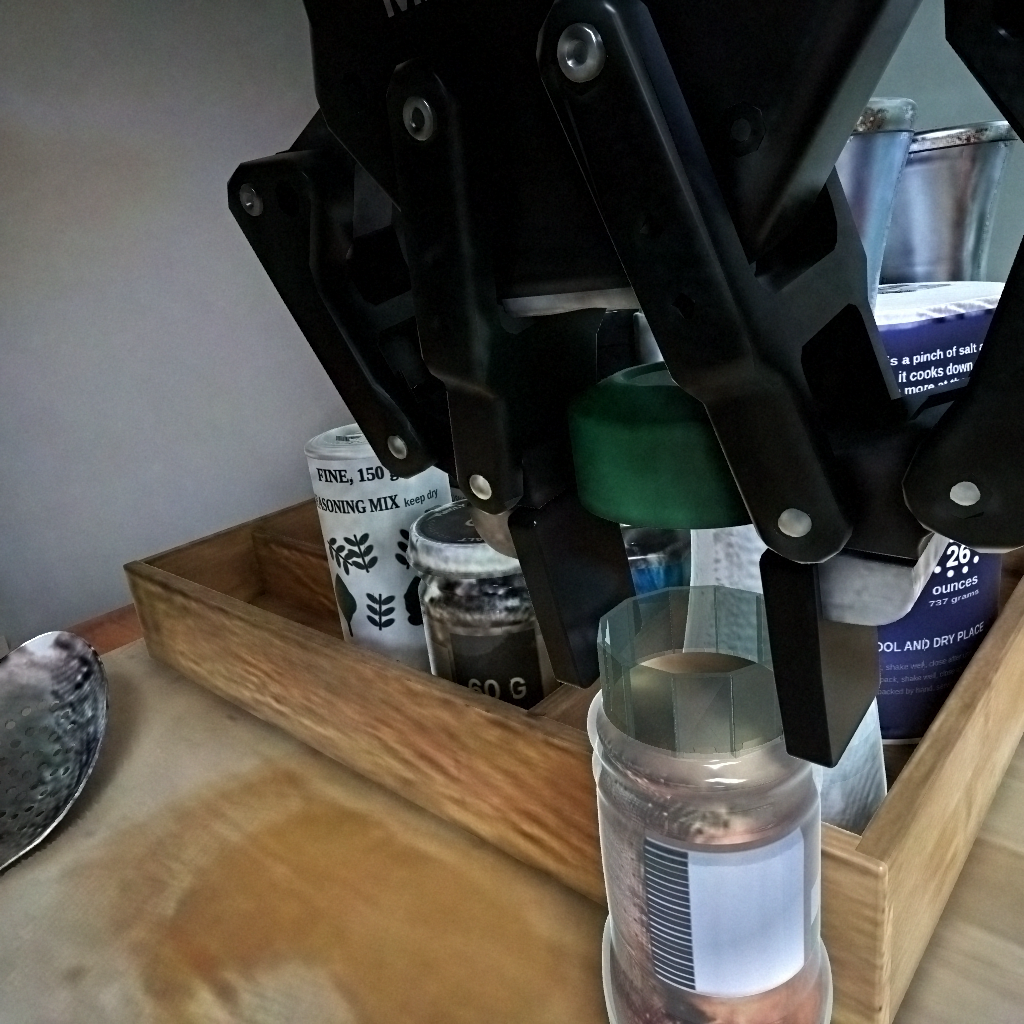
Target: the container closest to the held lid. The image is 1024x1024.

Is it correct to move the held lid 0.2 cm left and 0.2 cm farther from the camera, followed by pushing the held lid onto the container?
Not yet. That move goes the wrong way. Shift the held lid 0.2 cm left and 0.2 cm closer to the camera. Then guide it straight on.
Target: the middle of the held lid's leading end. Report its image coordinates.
(698, 488)
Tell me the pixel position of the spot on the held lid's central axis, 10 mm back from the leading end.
(696, 428)
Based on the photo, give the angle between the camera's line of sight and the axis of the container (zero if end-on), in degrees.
63°
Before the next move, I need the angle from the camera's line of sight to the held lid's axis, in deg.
72°
